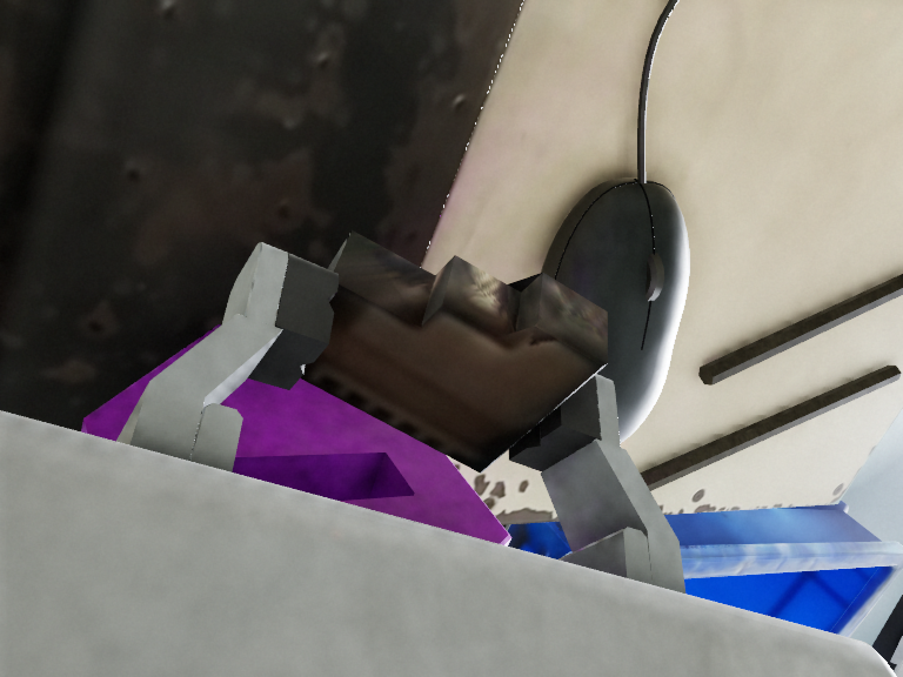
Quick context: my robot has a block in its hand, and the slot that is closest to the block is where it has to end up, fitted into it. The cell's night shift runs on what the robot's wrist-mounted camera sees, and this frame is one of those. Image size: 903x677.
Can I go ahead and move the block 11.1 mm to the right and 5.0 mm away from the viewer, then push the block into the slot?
No. That move goes the wrong way. Tilt the block's rear end 14° to the left and 18° away from the viewer, pivoting on its leading end. Twist it 31° anticlockwise, as seen from its rear end. Move the block 11.1 mm to the left and 5.0 mm away from the viewer. Then push it straight in.

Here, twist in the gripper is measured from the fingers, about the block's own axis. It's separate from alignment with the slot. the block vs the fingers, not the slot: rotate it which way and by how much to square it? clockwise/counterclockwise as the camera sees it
counterclockwise, 13°

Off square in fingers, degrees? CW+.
+13°

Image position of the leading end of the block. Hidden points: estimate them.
(388, 396)

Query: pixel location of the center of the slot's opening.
(306, 478)

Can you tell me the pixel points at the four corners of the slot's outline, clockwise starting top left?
(186, 459), (385, 452), (416, 495), (207, 510)

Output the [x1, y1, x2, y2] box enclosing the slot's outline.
[186, 452, 416, 510]

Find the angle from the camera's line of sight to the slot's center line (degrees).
55

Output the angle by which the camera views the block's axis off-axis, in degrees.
47

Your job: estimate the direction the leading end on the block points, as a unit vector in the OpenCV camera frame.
[-0.52, 0.60, 0.61]

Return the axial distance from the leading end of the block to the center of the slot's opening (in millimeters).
29.1

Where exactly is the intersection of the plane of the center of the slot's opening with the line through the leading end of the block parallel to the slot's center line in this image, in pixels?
(349, 505)
